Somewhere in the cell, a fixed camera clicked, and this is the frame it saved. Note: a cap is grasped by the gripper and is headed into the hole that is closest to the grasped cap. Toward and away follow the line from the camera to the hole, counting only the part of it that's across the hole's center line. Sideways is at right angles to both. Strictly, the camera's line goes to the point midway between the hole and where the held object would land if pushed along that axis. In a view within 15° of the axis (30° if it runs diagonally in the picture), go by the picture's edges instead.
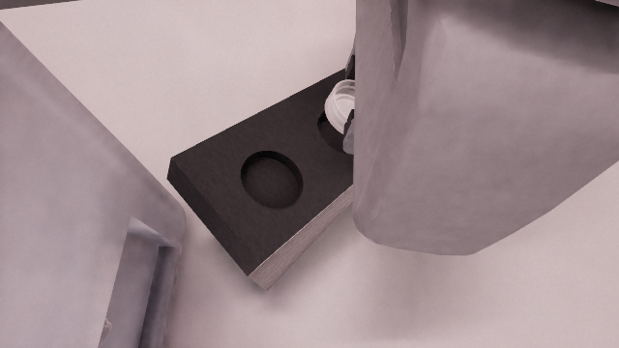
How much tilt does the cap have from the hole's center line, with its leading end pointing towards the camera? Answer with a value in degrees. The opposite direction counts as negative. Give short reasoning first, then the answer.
If it were straight, the cap would be seen about 49° from end-on
It's seen about 49° from end-on
Its tail end leans 49 - 49 = 0°
Final answer: 0

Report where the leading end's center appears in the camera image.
[348, 115]

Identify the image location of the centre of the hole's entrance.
[342, 130]

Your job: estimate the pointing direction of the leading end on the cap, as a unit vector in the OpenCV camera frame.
[-0.41, 0.46, 0.79]

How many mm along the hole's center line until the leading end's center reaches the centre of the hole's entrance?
12.7 mm

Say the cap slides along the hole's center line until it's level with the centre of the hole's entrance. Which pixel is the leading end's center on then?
[338, 128]
